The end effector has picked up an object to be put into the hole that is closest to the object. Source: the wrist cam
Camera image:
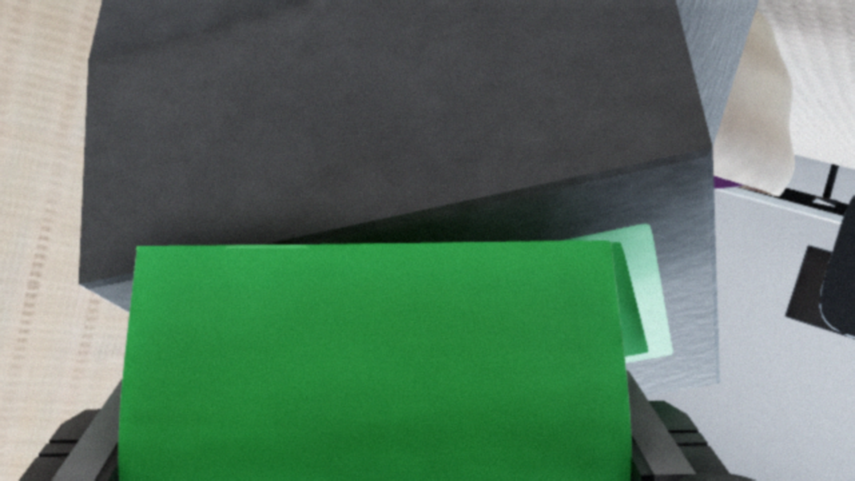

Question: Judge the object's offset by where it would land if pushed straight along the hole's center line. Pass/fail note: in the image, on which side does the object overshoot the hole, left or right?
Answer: Left
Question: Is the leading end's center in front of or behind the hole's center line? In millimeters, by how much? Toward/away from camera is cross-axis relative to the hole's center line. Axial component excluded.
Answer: In front, 29.1 mm
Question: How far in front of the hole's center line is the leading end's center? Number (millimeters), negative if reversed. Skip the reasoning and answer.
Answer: 29.1
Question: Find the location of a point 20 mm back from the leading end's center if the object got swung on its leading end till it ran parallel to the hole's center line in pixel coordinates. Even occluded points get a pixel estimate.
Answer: (389,456)
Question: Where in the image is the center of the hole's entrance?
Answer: (466,337)
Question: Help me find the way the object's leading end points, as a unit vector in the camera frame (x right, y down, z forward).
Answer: [-0.03, -0.89, 0.45]
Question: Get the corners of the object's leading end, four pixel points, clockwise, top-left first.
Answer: (131,245), (612,240), (547,391), (211,396)
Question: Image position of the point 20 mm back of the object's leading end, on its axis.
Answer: (378,455)
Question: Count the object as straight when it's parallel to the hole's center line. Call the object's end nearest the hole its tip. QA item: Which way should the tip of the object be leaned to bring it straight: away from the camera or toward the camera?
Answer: The tip should be leaned 3.0° toward the camera.
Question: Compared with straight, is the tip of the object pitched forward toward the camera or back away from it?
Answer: The tip is pitched back away from the camera.
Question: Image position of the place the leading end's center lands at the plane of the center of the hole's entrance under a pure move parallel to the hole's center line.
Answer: (374,291)
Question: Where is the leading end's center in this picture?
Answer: (378,331)
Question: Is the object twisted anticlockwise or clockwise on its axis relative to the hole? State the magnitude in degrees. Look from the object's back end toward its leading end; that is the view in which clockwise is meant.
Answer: Clockwise, 17.6°
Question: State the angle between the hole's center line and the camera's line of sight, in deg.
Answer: 71.9°
